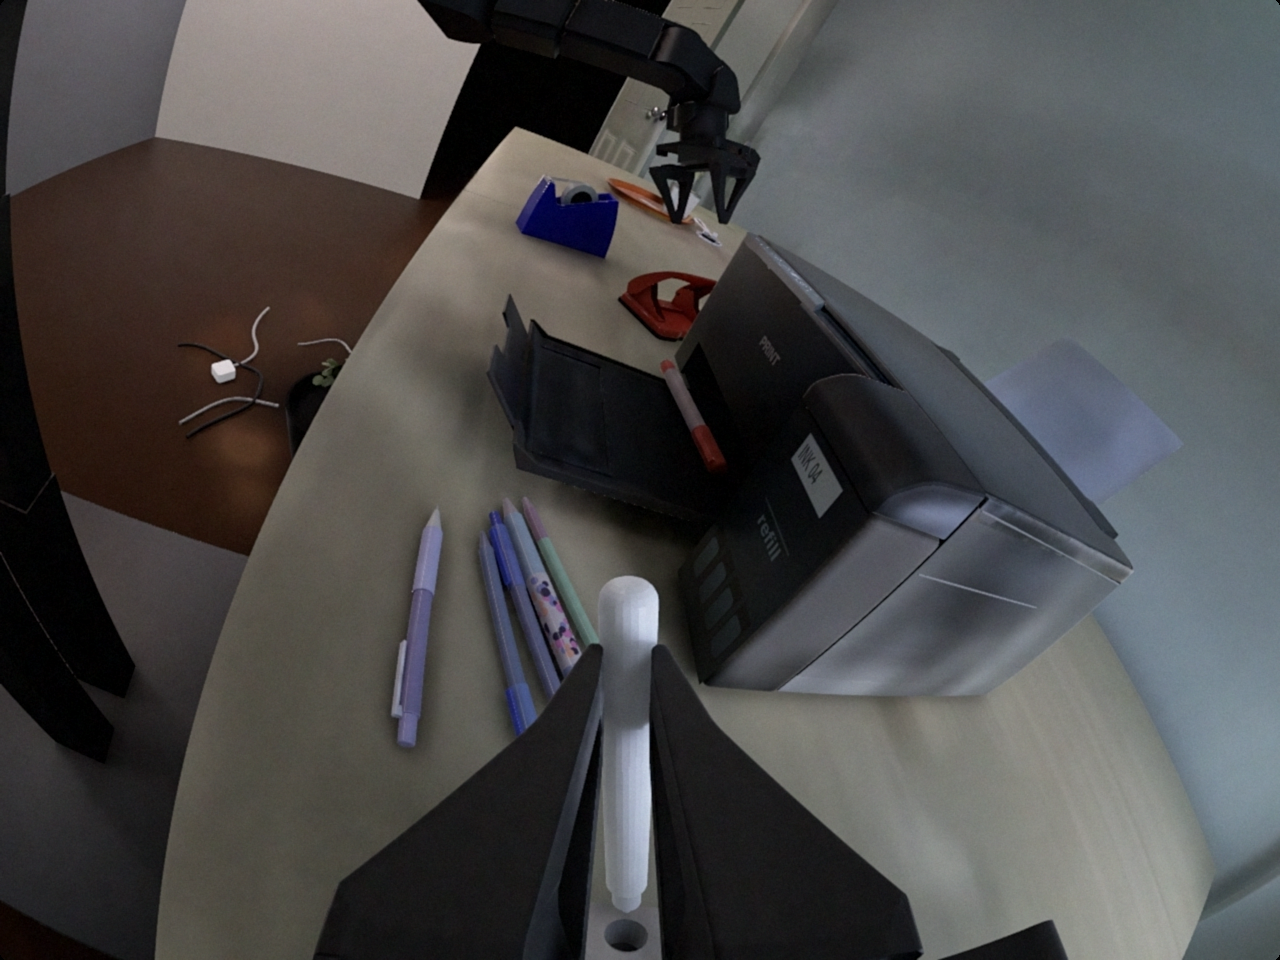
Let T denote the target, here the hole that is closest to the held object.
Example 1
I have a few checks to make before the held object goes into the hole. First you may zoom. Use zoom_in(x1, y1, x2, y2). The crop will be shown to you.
zoom_in(550, 790, 710, 950)
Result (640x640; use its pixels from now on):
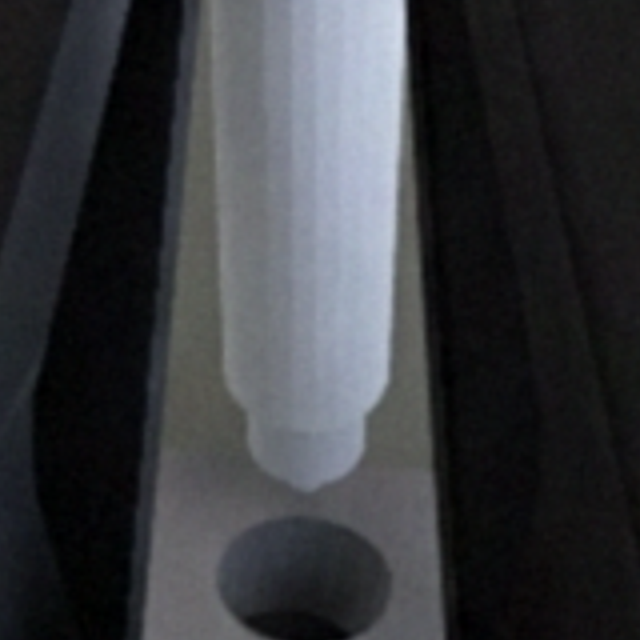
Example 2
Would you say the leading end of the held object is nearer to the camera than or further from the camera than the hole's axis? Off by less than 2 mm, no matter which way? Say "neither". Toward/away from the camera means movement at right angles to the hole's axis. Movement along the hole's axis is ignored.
Further
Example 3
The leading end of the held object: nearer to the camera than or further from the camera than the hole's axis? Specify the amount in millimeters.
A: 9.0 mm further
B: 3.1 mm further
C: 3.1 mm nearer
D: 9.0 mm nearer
A
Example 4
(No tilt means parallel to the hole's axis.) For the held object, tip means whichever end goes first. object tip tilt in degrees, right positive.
4
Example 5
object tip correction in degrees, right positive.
-4
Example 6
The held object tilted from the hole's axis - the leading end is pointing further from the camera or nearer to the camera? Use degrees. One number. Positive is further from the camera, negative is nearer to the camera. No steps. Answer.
6
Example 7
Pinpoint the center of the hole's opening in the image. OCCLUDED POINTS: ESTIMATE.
(304, 580)
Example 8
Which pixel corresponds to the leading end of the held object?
(306, 484)
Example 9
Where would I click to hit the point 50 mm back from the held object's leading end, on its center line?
(307, 105)
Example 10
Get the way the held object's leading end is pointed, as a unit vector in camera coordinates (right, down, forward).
[-0.02, 0.97, 0.25]
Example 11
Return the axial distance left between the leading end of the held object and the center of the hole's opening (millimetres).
1.4 mm
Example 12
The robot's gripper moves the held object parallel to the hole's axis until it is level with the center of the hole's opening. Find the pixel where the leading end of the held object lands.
(304, 493)
